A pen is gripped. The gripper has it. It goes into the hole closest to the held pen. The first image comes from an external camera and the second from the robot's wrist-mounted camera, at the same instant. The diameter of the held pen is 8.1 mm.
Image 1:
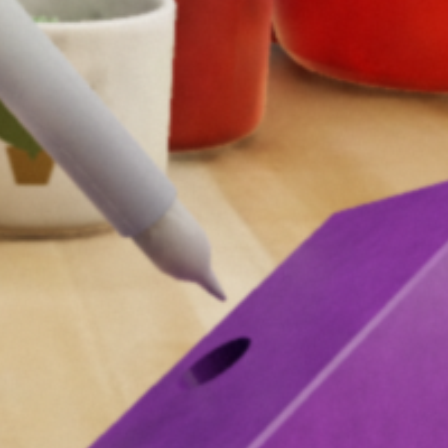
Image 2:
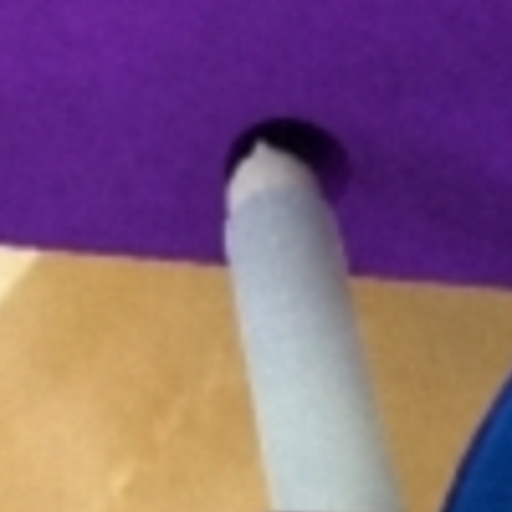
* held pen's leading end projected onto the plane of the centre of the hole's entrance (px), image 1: (257, 348)
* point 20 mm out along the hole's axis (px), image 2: (263, 318)
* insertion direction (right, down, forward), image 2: [0.22, -0.55, 0.80]
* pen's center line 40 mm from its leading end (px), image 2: (322, 430)
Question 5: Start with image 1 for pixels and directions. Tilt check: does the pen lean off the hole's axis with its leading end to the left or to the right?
right
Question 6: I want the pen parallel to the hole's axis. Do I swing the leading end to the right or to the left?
left
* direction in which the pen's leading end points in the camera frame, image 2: [0.03, -0.48, 0.88]
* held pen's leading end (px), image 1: (224, 299)
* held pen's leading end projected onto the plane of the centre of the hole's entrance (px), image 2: (271, 97)
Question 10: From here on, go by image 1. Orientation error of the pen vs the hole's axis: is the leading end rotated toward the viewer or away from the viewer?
away
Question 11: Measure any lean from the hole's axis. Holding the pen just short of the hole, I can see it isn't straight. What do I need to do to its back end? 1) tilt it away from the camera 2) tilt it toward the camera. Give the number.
1
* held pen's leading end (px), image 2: (262, 144)
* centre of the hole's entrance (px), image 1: (214, 363)
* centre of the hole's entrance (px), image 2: (287, 171)
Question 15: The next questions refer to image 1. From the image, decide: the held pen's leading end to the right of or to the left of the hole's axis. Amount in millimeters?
right, 5.0 mm
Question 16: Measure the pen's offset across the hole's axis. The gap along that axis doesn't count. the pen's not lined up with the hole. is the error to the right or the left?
to the right
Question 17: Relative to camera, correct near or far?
Far
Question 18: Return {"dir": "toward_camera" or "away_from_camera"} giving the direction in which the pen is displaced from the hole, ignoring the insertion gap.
{"dir": "toward_camera"}
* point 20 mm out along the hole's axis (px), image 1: (118, 222)
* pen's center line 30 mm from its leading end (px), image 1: (55, 105)
